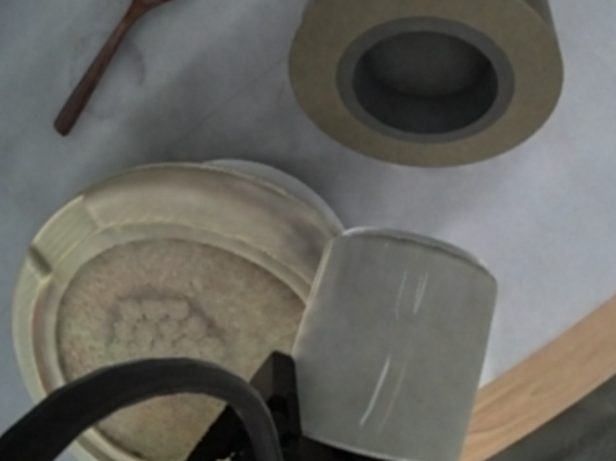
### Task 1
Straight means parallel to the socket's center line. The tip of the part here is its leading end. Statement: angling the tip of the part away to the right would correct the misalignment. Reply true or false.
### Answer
false

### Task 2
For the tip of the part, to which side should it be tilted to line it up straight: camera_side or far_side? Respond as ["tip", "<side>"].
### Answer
["tip", "far_side"]
